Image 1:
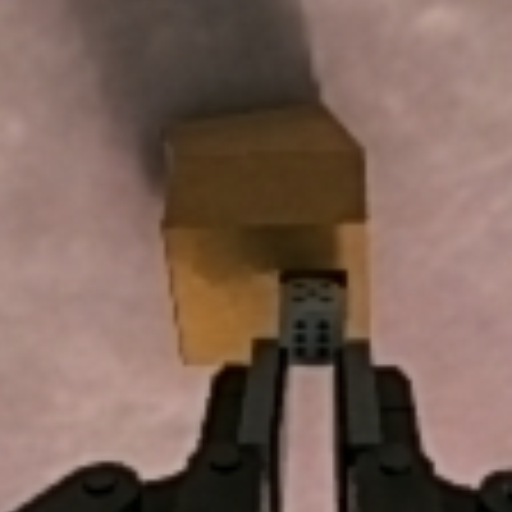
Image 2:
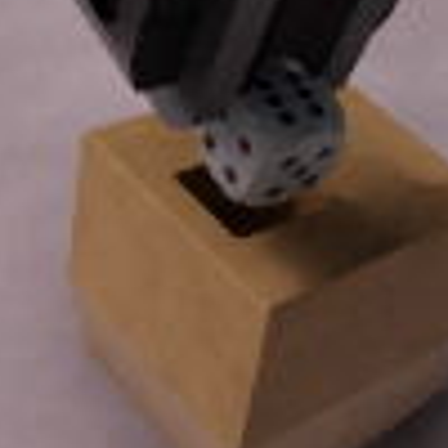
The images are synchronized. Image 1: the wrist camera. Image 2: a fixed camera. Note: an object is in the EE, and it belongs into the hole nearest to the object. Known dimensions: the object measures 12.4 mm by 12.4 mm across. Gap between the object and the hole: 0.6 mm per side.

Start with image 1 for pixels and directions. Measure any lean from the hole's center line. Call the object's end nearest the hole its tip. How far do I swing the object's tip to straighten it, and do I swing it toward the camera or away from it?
15°, toward the camera
